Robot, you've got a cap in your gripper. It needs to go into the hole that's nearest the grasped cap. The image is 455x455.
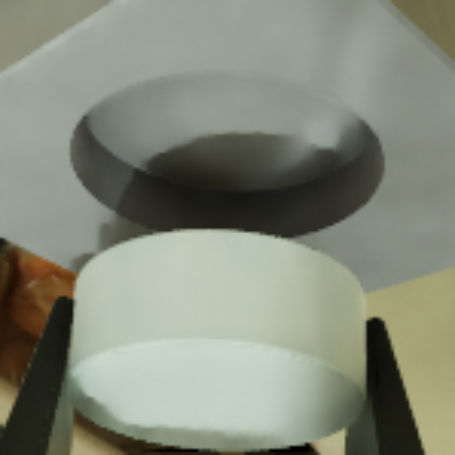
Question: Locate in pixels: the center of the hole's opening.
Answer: (225,168)
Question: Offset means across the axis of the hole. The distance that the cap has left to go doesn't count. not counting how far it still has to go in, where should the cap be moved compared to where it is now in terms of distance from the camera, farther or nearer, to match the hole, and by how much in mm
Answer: nearer, 13.3 mm
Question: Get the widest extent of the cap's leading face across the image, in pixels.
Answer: 290 px
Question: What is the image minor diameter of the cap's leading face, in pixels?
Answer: 128 px
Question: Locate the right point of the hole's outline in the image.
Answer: (382,178)
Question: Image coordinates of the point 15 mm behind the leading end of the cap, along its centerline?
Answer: (214,392)
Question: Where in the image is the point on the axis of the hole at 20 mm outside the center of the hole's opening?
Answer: (218,289)
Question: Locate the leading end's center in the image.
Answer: (219,300)
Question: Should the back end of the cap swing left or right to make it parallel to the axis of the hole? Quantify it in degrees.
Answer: Left, 1 deg
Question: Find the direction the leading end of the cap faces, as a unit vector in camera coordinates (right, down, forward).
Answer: [0.06, -0.89, 0.45]
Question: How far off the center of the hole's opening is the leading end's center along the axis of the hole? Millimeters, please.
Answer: 15.6 mm
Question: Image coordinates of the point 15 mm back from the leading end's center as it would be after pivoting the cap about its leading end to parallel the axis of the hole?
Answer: (213,392)
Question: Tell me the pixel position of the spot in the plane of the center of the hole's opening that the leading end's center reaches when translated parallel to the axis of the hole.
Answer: (224,213)
